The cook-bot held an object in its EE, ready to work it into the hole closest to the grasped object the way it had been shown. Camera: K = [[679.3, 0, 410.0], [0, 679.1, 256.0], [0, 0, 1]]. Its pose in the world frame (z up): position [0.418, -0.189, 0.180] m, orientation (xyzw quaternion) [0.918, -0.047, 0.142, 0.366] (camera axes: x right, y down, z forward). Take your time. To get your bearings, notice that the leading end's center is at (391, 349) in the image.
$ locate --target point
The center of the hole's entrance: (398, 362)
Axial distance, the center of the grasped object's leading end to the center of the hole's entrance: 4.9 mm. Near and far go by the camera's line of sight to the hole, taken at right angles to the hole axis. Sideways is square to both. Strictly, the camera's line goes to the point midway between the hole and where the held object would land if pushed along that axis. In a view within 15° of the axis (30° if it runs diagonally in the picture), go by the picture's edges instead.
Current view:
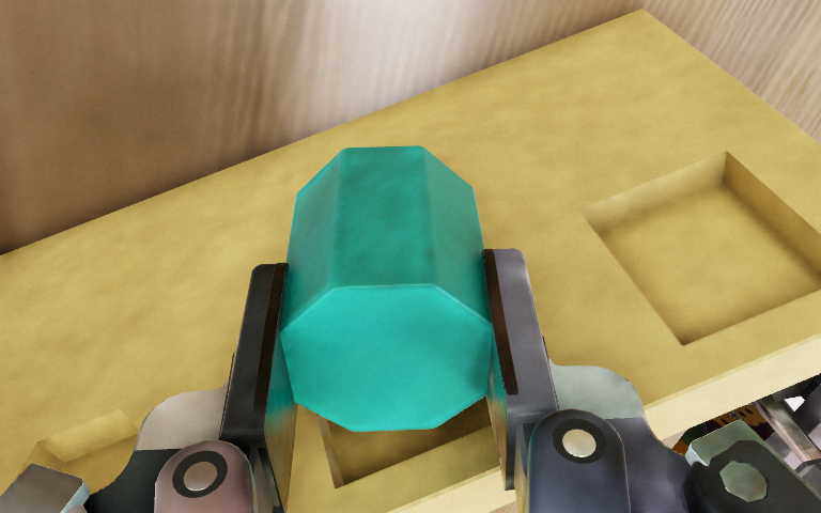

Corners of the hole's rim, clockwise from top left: (294, 322), (449, 261), (525, 411), (334, 489)
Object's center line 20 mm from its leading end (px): (388, 279)
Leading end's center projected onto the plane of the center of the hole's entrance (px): (397, 361)
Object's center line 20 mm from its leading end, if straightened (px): (365, 290)
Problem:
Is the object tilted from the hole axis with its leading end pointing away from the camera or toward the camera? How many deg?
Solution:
3 degrees toward
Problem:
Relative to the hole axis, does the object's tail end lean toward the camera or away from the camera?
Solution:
Away
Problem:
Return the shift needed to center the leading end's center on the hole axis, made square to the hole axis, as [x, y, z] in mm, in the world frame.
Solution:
[0.2, 0.1, 0.3]
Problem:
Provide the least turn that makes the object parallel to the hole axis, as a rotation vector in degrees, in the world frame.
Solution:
[3, 1, 14]
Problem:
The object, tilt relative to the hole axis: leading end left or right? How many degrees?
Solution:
14 degrees left
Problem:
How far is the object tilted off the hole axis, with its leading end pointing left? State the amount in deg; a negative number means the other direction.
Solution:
+14
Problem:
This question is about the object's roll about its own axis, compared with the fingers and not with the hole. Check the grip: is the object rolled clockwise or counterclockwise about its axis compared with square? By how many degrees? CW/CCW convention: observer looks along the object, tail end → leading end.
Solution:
1 degree clockwise
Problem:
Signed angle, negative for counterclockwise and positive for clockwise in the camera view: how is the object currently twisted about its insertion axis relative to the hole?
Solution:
15°
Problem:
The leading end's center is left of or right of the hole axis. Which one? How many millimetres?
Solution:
0 mm
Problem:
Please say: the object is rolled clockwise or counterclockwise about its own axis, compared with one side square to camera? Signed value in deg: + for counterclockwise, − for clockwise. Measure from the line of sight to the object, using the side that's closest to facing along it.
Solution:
-1
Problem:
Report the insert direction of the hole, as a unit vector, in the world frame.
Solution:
[0.25, -0.97, 0.00]
